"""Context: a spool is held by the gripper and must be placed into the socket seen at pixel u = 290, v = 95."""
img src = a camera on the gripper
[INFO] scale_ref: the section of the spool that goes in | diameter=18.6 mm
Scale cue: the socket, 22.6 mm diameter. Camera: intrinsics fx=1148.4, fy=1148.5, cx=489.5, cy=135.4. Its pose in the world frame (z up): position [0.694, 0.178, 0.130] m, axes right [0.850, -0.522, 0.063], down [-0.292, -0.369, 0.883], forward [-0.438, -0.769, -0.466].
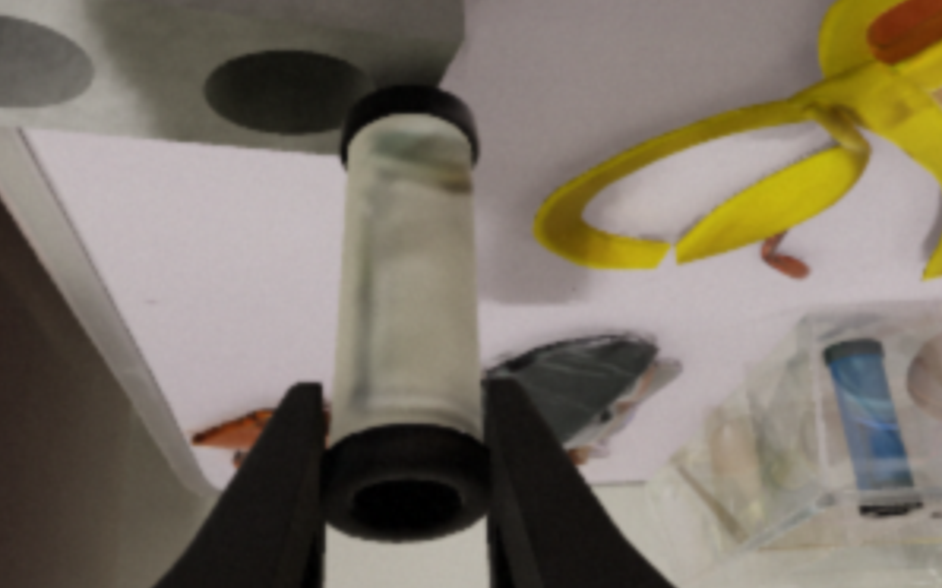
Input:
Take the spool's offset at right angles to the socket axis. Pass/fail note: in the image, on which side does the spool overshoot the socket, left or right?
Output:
Right
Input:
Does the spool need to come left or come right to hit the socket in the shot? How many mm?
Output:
Left, 15.8 mm
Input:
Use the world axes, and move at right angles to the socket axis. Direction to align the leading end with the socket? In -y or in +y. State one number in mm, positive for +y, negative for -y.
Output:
11.9
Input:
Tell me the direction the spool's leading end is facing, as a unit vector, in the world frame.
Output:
[-0.15, -0.22, -0.96]
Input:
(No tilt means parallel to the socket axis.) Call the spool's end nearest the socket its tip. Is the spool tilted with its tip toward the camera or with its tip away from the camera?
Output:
It's tilted 15.4° with its tip away from the camera.
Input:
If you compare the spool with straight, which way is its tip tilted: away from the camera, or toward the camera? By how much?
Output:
Away from the camera, 15.4 degrees
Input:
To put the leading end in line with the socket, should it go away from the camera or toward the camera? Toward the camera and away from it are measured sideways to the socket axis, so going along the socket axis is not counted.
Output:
toward
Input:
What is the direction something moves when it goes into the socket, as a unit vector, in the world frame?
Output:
[0.00, 0.00, -1.00]
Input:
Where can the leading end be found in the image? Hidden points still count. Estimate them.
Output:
(409, 130)
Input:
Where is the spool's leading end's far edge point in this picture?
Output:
(407, 176)
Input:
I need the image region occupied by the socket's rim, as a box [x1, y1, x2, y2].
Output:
[203, 50, 375, 134]
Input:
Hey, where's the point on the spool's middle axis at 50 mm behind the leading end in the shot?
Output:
(419, 473)
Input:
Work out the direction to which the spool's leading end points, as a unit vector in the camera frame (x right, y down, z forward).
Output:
[-0.07, -0.73, 0.68]
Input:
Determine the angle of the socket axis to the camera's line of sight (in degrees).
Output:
60.0 deg
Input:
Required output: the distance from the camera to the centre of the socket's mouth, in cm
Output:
15.5 cm
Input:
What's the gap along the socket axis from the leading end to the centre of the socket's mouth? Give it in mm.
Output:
3.9 mm
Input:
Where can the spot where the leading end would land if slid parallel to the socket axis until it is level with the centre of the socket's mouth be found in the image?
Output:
(408, 105)
